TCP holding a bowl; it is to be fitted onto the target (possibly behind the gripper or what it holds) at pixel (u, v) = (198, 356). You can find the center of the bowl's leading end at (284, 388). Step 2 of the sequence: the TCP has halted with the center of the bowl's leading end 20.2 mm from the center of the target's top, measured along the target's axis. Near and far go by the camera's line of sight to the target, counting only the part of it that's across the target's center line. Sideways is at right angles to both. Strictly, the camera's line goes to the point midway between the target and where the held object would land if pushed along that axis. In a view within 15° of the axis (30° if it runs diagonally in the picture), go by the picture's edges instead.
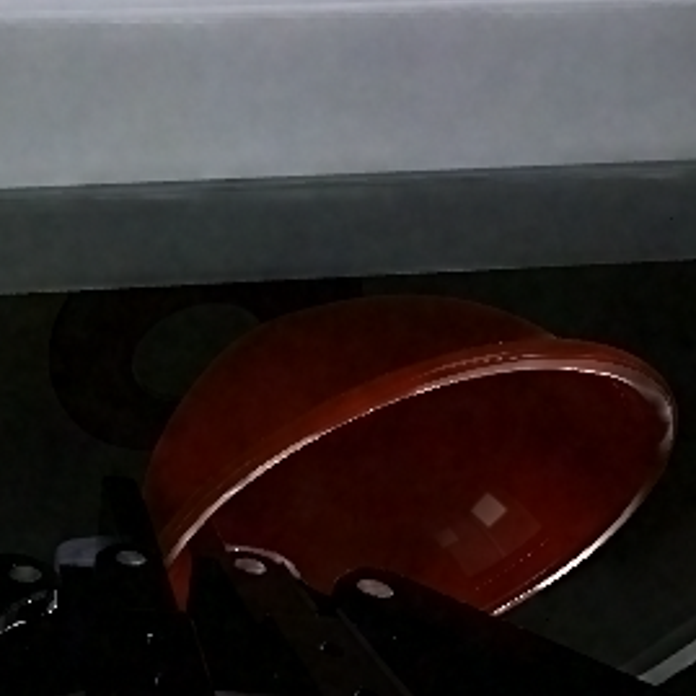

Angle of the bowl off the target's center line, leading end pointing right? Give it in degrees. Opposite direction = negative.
-6
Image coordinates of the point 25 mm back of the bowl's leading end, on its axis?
(330, 459)
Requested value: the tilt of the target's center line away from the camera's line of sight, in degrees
46
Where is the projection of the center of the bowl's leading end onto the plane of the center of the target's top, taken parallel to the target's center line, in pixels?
(260, 336)
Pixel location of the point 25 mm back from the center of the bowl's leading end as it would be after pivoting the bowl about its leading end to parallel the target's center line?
(318, 464)
